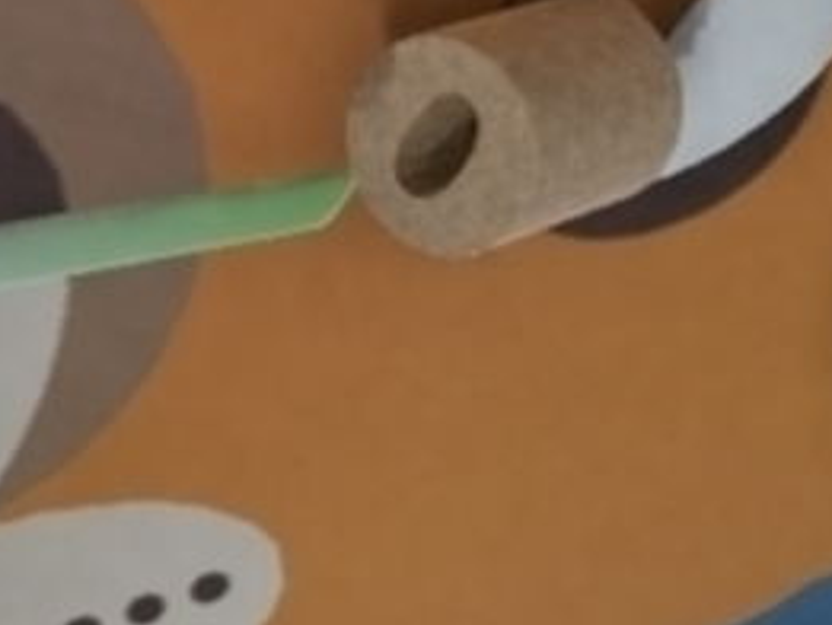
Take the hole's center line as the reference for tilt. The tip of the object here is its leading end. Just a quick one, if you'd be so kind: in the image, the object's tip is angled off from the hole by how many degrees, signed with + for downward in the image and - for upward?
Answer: +4°
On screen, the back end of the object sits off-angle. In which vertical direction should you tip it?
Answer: Down
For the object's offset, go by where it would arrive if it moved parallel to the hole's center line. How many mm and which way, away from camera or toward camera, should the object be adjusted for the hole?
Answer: 2.0 mm toward the camera.
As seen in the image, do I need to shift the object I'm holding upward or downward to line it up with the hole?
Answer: upward
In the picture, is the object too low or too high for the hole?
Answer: It's too low in the picture.
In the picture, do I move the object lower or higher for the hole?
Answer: Move it higher in the picture.
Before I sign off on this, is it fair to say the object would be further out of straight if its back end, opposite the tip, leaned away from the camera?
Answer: No
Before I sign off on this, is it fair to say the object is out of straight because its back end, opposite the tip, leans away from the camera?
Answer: No
